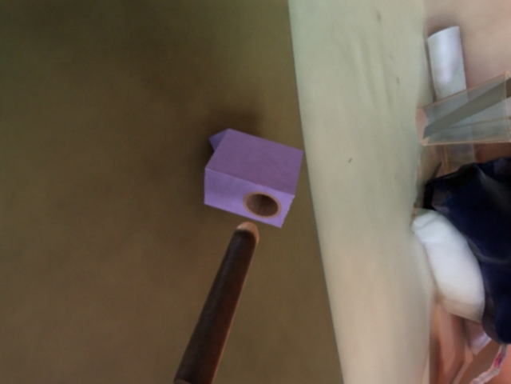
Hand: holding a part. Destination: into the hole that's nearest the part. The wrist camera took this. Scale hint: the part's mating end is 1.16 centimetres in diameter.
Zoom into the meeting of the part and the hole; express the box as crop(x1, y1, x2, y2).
crop(150, 130, 360, 340)
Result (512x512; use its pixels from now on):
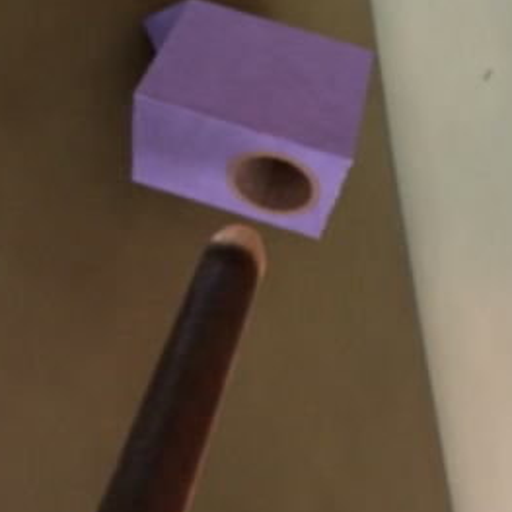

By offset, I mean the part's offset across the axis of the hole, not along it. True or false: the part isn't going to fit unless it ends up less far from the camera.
False

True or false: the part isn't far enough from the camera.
True

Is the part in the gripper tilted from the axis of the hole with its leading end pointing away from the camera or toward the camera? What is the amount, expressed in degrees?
0°

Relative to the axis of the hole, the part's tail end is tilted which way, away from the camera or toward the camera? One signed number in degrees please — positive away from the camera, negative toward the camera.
0

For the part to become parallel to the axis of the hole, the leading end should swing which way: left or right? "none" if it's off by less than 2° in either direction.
none

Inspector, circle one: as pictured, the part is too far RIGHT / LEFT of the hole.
Left
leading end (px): [241, 237]
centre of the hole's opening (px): [272, 185]
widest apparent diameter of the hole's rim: 82 px
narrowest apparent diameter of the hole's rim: 52 px
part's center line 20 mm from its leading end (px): [207, 332]
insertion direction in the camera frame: [0.25, -0.70, 0.67]
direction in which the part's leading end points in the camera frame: [0.27, -0.69, 0.67]
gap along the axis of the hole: 18.9 mm
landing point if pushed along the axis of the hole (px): [265, 165]
